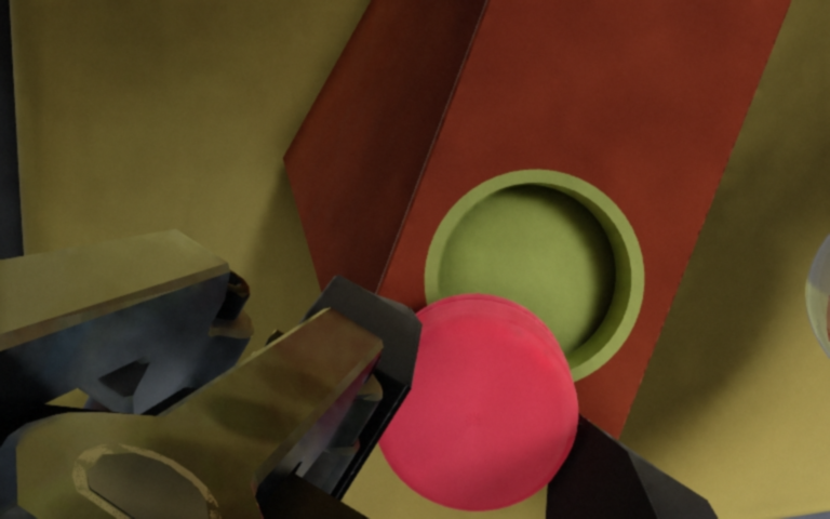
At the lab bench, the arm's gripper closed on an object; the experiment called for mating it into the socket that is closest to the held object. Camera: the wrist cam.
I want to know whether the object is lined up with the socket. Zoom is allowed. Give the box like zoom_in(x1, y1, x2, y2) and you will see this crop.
zoom_in(140, 19, 640, 519)
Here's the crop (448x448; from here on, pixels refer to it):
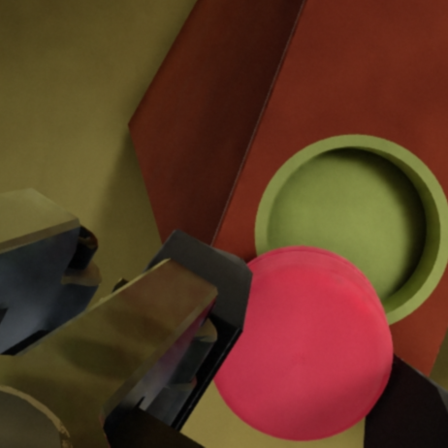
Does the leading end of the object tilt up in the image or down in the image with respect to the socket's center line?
up
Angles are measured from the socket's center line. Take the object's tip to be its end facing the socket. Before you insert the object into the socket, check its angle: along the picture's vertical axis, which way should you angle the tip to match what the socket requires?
Down
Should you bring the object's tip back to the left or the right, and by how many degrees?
The left, 6°
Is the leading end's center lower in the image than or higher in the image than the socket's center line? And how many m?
lower, 0.0170 m
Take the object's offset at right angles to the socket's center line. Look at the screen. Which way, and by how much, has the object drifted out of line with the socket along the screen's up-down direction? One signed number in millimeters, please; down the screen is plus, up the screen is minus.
+17.0 mm
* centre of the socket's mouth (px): (353, 234)
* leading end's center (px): (300, 325)
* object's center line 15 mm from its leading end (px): (299, 353)
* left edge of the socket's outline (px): (266, 234)
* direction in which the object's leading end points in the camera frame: [0.07, -0.18, 0.98]
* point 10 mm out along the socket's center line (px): (362, 238)
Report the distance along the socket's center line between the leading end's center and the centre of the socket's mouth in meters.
Can't tell exactly when looking along the axis: roughly 0.0000 to 0.0150 m. A side view would settle it.
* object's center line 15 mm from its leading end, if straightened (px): (308, 343)
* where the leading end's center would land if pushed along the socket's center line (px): (296, 317)
